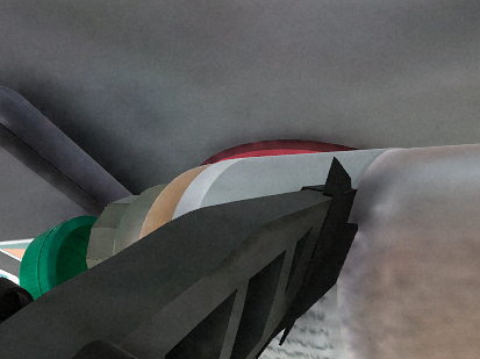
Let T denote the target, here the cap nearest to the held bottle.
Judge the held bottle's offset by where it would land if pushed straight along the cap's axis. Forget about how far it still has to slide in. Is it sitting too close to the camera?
Yes
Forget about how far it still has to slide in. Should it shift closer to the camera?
No
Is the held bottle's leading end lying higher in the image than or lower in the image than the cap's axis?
Higher
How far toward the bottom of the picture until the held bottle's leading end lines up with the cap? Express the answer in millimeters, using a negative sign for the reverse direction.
3.3
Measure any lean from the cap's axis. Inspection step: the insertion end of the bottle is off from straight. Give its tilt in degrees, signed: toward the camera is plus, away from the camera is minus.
-4.6°
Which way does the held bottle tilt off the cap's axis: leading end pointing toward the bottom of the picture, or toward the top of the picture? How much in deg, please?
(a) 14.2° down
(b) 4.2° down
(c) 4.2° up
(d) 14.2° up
d
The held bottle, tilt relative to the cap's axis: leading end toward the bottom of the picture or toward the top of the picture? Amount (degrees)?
Up, 14.2°
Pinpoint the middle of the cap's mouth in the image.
(98, 274)
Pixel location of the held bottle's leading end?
(132, 253)
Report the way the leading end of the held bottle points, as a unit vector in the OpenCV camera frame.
[-0.73, -0.02, 0.68]
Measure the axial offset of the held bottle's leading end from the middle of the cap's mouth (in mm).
23.0 mm
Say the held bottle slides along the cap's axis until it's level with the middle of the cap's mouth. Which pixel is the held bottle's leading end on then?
(84, 267)
